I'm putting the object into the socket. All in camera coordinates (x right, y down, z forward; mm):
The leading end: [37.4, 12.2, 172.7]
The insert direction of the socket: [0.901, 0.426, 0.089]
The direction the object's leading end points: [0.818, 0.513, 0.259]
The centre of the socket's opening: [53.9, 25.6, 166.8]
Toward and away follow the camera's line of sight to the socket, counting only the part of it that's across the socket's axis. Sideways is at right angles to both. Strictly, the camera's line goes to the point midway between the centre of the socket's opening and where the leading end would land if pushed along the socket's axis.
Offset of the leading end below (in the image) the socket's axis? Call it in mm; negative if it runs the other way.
-4.9

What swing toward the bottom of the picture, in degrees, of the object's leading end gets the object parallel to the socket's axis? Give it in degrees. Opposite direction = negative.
-7

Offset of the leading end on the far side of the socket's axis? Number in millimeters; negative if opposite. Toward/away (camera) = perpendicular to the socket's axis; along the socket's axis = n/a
7.8

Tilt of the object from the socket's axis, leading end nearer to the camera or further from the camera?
Further
